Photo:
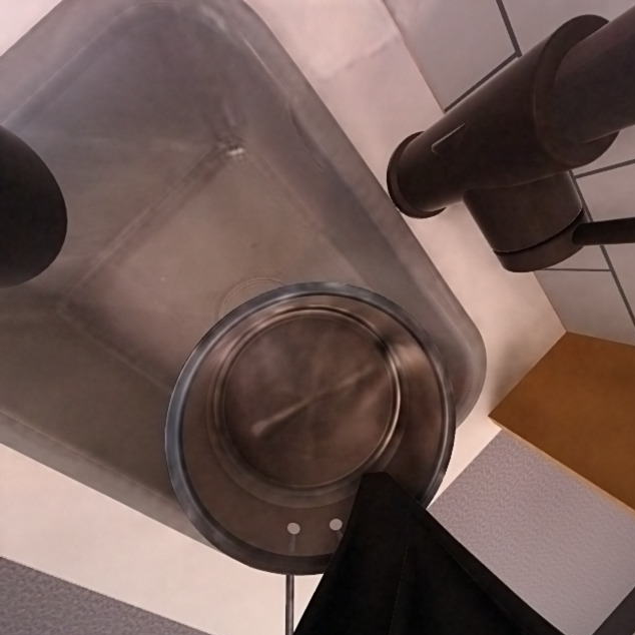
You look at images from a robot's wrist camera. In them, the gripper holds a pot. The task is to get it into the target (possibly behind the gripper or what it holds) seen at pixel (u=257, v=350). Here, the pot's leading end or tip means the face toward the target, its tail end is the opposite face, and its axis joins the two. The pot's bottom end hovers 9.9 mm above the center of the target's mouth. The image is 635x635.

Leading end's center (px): (312, 401)
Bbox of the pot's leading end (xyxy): [213, 308, 399, 494]
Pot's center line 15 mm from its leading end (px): (317, 413)
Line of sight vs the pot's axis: 20 degrees
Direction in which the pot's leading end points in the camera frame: [-0.17, -0.02, 0.99]
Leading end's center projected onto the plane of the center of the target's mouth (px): (307, 391)
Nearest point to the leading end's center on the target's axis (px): (257, 357)
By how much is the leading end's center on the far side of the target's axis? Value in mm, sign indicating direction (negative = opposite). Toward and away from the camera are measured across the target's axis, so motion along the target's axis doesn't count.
27.6
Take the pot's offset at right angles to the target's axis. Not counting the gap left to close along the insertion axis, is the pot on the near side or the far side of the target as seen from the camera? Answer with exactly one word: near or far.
far
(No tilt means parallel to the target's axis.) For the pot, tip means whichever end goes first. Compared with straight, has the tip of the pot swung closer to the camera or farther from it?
farther
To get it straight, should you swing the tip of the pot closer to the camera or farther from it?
closer
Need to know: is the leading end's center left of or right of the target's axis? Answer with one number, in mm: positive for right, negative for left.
16.8
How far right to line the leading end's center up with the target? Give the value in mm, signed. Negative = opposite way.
-16.8
